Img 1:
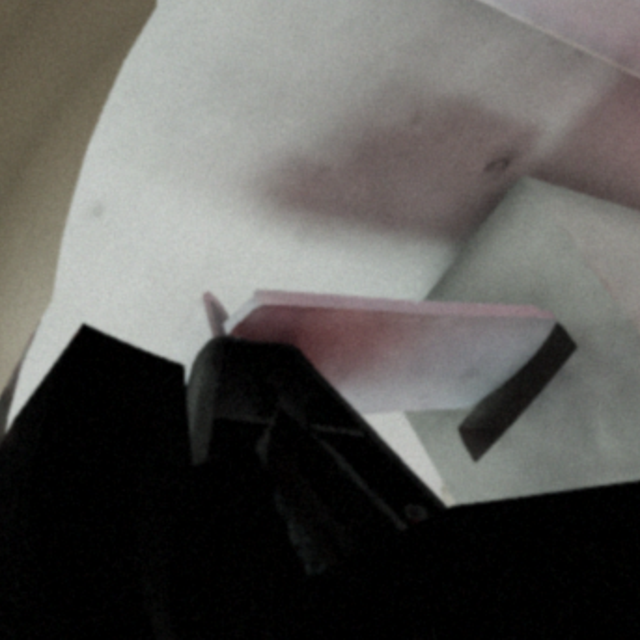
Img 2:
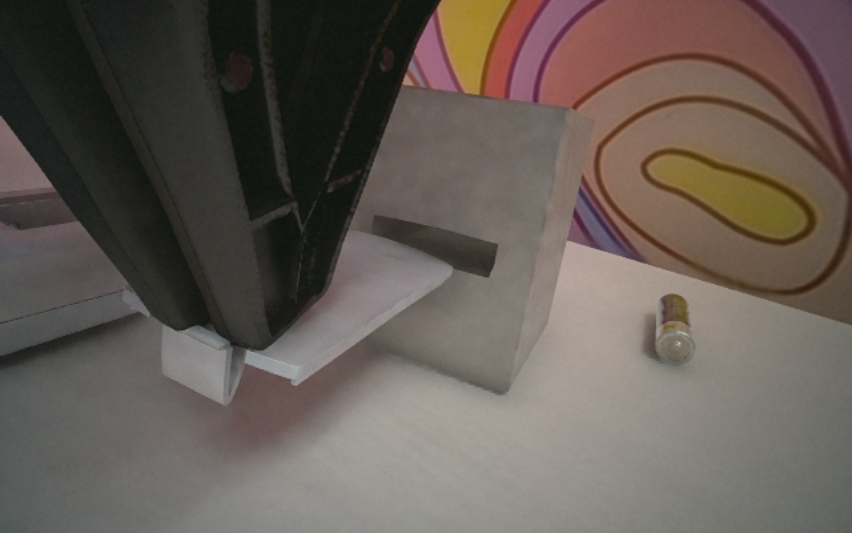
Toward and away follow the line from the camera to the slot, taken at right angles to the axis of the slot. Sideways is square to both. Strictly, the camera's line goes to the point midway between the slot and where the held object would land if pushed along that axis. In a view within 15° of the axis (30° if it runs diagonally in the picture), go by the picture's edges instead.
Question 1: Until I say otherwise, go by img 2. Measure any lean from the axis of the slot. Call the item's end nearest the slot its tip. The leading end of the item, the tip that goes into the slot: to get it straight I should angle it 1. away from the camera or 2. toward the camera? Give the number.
2
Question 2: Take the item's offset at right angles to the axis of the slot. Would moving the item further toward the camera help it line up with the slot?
Yes
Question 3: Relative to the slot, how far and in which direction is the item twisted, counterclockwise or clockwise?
It's twisted 6° clockwise.
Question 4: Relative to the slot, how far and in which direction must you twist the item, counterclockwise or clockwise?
Twist it 6° counterclockwise.
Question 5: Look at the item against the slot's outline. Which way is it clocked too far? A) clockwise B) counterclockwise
A
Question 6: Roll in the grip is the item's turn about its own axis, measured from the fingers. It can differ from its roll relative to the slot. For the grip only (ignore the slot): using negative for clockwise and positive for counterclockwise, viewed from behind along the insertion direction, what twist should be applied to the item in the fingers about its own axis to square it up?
5°
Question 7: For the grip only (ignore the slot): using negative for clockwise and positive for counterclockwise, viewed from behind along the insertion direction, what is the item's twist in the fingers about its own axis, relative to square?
-5°
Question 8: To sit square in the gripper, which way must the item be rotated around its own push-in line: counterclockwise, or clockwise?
It must be rotated counterclockwise, by 5 degrees.
